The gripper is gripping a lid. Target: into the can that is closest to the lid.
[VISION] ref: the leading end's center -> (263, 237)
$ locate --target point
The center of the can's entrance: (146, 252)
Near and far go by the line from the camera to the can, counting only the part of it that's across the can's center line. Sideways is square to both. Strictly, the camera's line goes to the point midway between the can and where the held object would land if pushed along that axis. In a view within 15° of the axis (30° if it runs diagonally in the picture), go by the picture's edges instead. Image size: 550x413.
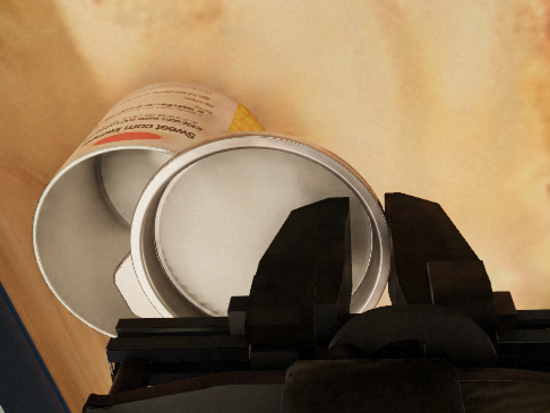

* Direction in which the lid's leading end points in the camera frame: [0.05, -0.47, 0.88]
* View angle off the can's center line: 32°
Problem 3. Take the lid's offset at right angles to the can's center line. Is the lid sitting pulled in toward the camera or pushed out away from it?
Pulled in toward the camera, 18.9 mm.
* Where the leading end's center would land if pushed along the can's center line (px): (266, 226)
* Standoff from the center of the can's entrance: 5.9 mm
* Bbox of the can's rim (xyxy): [36, 148, 256, 344]
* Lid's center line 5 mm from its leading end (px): (261, 247)
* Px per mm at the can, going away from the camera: 3.3
